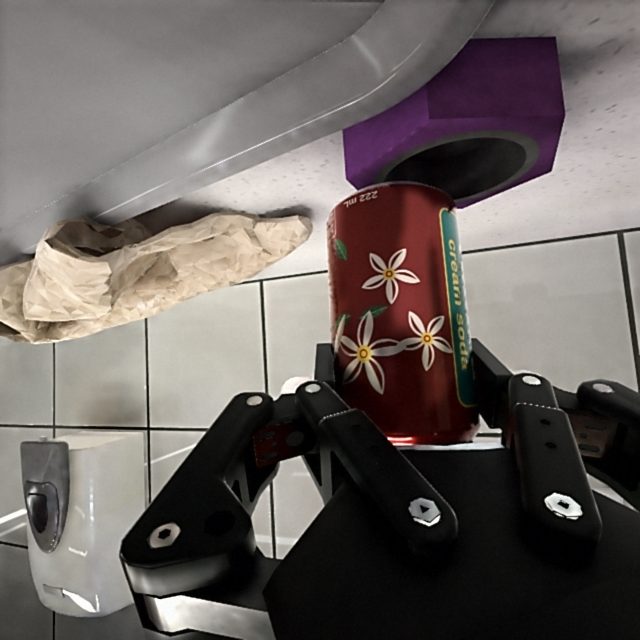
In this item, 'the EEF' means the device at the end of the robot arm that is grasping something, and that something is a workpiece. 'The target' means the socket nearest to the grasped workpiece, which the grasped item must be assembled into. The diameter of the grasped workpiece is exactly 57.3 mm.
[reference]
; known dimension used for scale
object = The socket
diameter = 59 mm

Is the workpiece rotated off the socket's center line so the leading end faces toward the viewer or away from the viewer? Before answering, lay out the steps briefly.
If it were straight, the workpiece would be seen about 69° from end-on
It's seen about 63° from end-on
Its tail end leans 69 - 63 = 6° toward the viewer, so its leading end points away from the viewer
Answer: Away
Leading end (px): (388, 208)
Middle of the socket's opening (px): (450, 176)
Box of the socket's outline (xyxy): [383, 137, 526, 203]
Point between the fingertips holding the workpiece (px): (393, 356)
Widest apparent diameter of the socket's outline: 147 px
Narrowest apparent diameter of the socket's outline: 57 px
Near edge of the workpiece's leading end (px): (381, 180)
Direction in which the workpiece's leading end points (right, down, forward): [-0.03, -0.98, 0.20]
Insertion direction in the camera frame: [-0.06, -0.99, 0.08]
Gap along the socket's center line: 10.7 mm
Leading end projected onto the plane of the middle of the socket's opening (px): (386, 186)
